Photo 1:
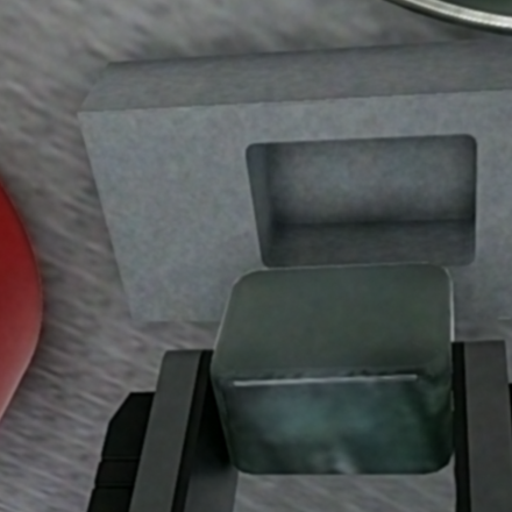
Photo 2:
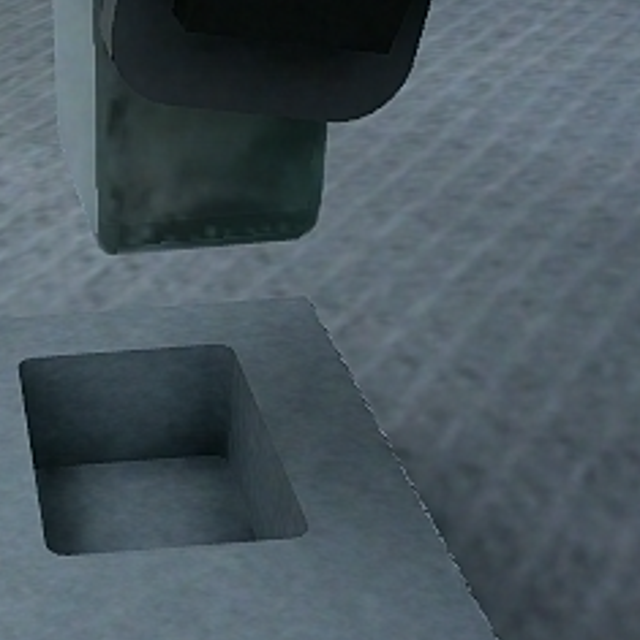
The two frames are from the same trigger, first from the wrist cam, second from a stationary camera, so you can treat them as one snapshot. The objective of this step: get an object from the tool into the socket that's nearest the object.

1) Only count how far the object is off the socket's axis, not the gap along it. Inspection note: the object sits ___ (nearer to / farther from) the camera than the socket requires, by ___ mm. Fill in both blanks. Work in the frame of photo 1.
Farther from, 2.2 mm
